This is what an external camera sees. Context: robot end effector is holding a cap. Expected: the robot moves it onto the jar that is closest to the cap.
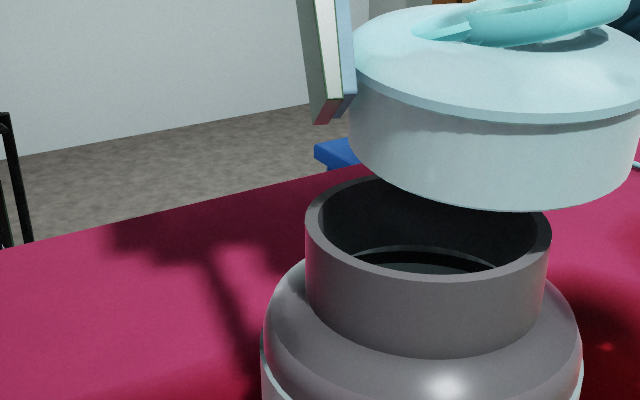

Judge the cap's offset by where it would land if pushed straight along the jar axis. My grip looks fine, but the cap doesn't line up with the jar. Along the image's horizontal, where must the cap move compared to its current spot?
To the left of it.
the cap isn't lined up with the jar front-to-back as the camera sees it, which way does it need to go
forward, toward the camera
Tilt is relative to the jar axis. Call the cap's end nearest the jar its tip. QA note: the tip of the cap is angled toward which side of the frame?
Left
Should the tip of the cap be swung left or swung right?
It should be swung right.
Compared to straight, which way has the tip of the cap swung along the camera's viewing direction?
Away from the camera
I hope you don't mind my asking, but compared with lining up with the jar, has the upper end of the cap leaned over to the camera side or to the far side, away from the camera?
Camera side
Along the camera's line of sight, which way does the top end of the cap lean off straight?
Toward the camera
